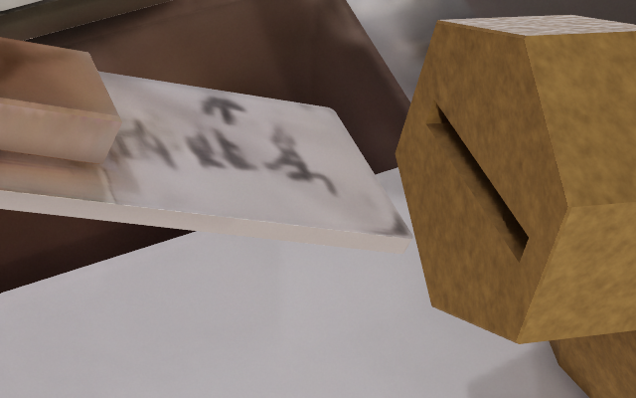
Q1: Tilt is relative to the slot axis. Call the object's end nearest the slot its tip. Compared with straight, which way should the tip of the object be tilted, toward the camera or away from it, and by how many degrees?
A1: Toward the camera, 8°
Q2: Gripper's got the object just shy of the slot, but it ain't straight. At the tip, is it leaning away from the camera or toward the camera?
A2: Away
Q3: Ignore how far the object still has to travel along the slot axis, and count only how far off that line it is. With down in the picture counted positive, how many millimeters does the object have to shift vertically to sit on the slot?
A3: 1.9 mm
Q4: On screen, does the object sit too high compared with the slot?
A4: Yes
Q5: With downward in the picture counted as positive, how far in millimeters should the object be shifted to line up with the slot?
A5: +1.9 mm
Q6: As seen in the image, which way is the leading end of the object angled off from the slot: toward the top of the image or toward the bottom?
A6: bottom
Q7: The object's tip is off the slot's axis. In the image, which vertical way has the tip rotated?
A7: Down
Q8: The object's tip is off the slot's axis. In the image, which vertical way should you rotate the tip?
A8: Up
